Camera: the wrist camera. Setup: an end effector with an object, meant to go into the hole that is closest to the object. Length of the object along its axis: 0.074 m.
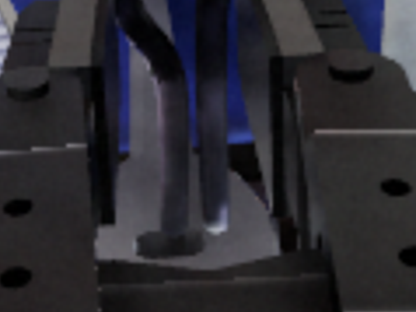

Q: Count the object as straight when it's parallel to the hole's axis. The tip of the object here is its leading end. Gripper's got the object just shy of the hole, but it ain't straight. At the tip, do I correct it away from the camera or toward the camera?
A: Away

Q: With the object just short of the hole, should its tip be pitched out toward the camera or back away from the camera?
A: Back away from the camera

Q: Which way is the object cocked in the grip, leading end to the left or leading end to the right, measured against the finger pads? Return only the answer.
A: left
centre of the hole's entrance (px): (170, 243)
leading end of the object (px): (194, 231)
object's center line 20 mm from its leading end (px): (195, 139)
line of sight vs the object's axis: 46°
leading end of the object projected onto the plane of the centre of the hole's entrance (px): (194, 243)
